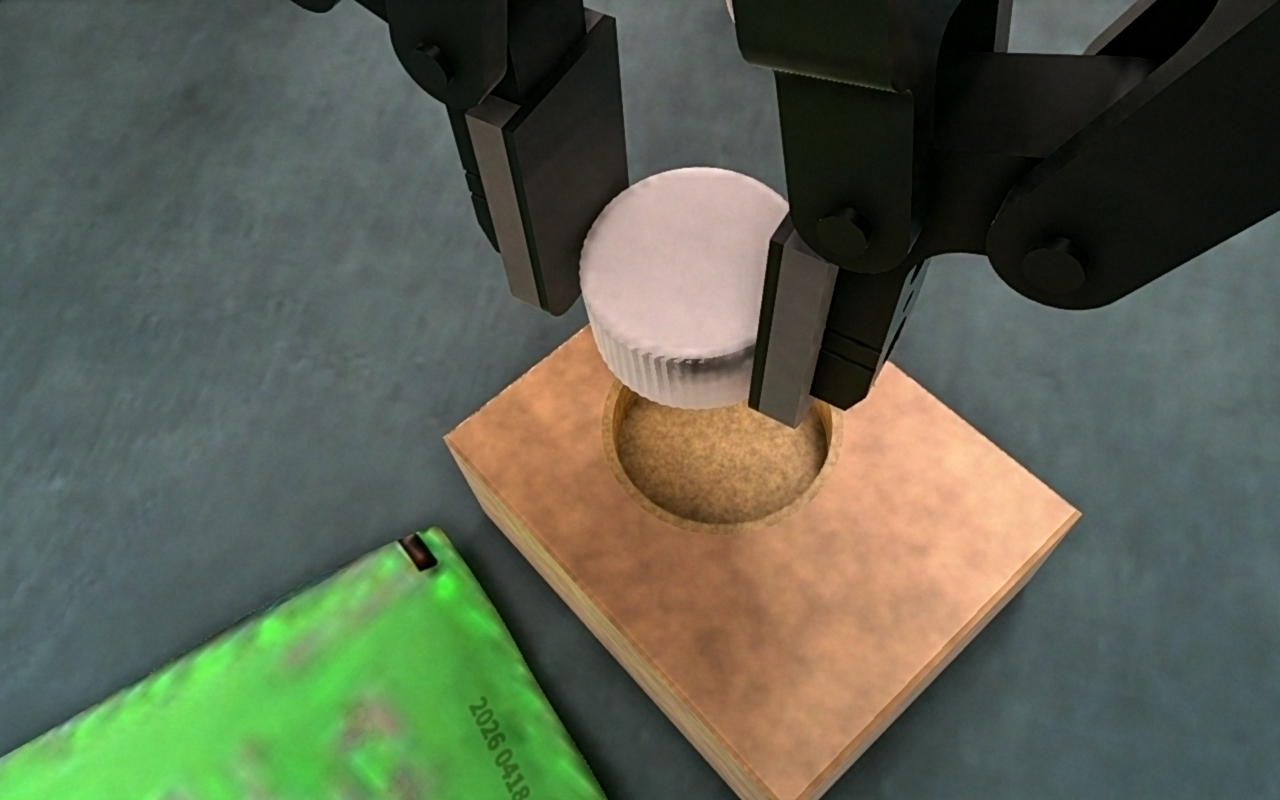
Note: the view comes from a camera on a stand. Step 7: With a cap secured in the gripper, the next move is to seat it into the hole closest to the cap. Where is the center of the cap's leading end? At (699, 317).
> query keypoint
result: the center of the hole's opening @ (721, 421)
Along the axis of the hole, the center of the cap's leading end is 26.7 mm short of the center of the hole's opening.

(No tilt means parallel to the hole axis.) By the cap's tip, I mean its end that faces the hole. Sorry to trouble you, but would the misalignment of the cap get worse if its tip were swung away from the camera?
Yes

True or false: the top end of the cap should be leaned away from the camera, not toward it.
True

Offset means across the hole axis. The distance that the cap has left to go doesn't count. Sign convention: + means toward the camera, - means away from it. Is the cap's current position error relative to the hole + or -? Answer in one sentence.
The error is -.

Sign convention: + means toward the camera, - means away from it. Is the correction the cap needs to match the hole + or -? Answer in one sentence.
The correction is +.

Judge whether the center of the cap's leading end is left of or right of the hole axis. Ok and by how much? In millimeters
2.9 mm left

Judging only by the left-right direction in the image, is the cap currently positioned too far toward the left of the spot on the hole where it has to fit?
Yes
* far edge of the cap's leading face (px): (696, 229)
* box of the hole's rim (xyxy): [613, 329, 832, 524]
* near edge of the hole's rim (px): (725, 524)
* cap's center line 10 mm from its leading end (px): (696, 280)
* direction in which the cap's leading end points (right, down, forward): [0.09, 0.43, 0.90]
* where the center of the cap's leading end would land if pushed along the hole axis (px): (703, 403)
